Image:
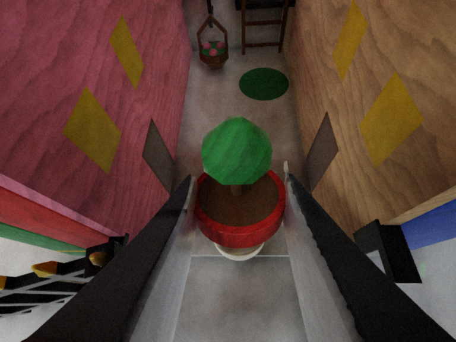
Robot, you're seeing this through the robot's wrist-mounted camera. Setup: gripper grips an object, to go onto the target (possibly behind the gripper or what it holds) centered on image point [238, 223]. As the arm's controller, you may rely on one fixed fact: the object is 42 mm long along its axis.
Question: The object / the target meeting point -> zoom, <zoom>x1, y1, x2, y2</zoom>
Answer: <zoom>120, 70, 350, 300</zoom>
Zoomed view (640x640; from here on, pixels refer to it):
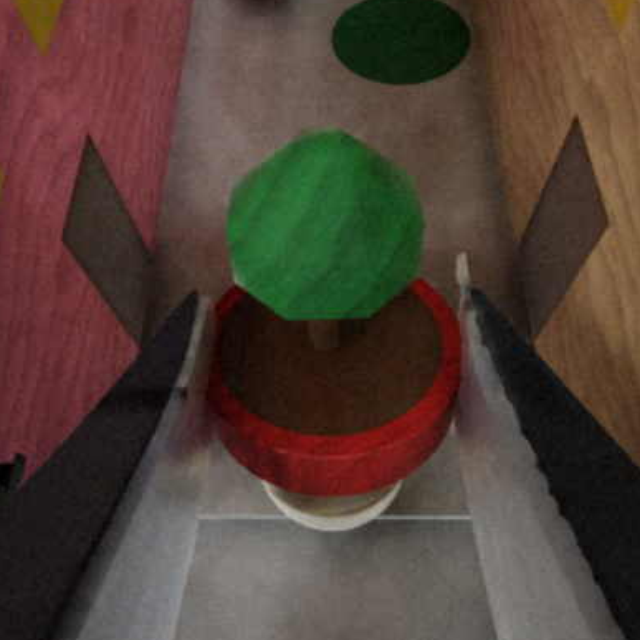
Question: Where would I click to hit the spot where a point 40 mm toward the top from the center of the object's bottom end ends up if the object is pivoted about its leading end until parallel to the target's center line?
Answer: (321, 232)
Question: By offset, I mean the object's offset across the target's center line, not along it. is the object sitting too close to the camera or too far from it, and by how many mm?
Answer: too far from the camera, 1.7 mm
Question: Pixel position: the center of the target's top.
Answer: (329, 427)
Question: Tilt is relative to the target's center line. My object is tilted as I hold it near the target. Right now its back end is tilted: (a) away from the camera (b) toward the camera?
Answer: a
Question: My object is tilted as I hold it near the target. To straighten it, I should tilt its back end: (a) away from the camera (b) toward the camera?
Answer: b
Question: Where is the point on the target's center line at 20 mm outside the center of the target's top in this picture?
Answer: (326, 388)
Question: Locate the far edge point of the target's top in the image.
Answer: (324, 351)
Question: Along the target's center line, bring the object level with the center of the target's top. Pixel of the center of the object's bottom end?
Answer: (332, 417)
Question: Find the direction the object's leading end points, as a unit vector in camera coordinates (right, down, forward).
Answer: [0.06, 0.72, 0.69]
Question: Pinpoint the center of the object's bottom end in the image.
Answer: (330, 380)
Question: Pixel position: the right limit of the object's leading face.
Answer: (454, 374)
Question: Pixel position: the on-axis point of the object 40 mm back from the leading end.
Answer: (321, 157)
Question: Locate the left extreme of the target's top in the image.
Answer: (247, 432)
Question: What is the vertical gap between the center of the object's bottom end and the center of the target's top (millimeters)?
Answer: 18.5 mm
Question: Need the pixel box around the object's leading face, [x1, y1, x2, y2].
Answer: [208, 293, 456, 497]
